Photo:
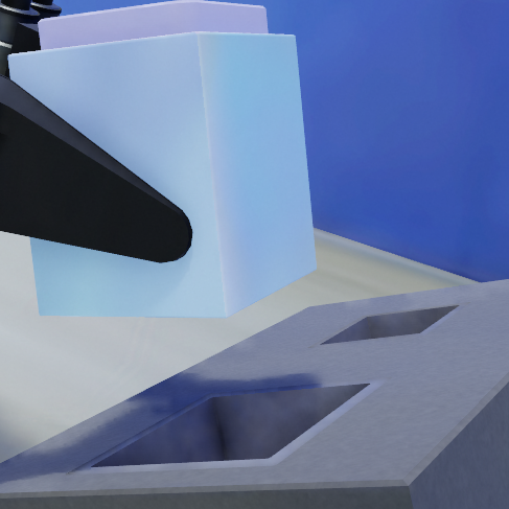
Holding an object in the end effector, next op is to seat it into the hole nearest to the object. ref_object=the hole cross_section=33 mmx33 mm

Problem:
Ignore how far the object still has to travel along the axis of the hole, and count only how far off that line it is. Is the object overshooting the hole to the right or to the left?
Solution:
left
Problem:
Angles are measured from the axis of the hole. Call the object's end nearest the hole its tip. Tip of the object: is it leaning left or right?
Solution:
Left.
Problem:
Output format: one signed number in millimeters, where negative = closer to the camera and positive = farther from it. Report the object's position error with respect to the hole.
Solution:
-2.3
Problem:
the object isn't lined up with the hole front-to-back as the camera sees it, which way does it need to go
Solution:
back, away from the camera
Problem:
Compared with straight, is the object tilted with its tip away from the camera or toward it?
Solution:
It's tilted with its tip away from the camera.
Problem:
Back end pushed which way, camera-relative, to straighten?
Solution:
Away from the camera.
